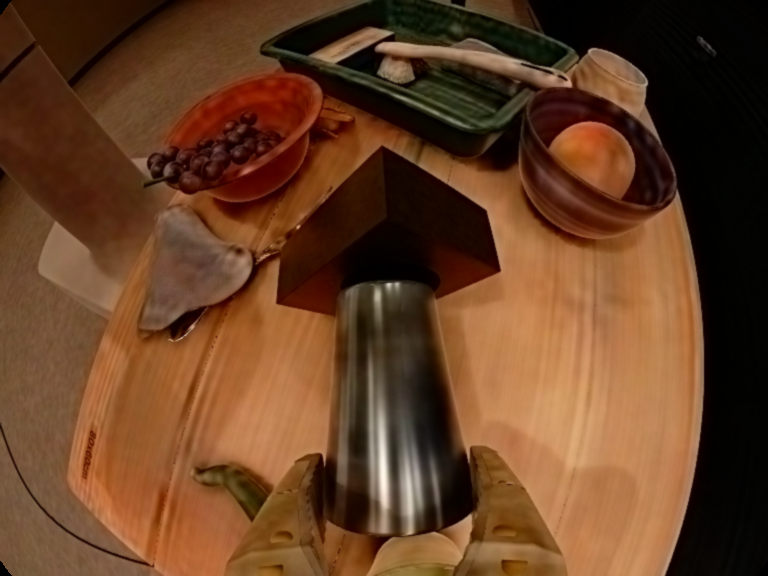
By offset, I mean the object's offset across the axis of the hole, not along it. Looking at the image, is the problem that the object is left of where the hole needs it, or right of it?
It's left of it.

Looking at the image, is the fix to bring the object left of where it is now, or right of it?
The fix is to bring it right.

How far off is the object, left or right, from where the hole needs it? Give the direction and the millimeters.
3 mm left

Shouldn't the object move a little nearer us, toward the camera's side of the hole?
No

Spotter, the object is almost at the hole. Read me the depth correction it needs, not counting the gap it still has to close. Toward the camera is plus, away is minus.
-10 mm

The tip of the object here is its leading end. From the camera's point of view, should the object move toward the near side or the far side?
Toward the far side.

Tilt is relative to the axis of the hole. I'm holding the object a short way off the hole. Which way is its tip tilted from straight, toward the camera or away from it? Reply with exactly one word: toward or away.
toward

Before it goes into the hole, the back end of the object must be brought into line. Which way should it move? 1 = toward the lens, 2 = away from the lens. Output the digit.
1

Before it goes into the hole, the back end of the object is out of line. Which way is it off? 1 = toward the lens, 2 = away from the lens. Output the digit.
2
